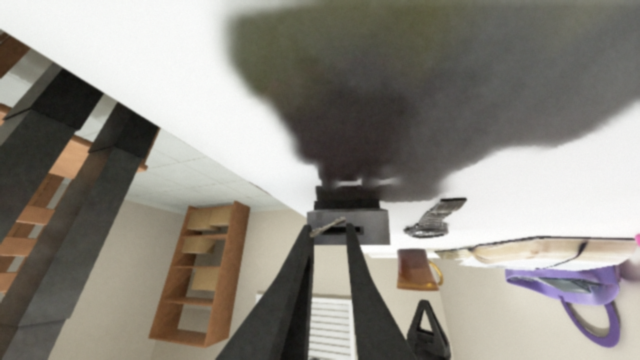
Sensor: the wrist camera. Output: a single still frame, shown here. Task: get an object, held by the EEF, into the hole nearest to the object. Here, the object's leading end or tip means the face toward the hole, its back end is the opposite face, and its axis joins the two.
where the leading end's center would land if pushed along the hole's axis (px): [329, 225]
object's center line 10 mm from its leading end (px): [327, 226]
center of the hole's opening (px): [341, 230]
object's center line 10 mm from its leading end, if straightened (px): [327, 228]
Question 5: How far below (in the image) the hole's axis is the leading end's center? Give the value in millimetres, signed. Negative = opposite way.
-3.0
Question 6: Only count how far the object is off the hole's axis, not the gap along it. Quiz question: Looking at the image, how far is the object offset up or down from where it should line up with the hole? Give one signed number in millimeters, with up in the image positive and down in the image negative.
+3.0 mm
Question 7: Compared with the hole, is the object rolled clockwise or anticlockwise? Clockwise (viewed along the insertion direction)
anticlockwise
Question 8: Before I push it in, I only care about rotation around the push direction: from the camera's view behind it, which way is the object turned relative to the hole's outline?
Counterclockwise
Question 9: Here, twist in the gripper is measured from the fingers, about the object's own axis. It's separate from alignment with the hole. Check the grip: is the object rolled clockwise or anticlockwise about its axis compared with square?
anticlockwise
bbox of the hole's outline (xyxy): [323, 226, 360, 234]
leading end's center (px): [329, 226]
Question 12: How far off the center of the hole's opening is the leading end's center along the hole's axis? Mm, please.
Hard to tell when looking along the axis: about 1 to 14 mm. A side view would settle it.
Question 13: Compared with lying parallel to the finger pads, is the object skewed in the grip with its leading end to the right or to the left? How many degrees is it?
1 deg left
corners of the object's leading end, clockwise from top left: [311, 231], [344, 216], [346, 220], [313, 236]
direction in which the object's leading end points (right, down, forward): [0.14, 0.21, 0.97]
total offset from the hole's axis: 7.7 mm
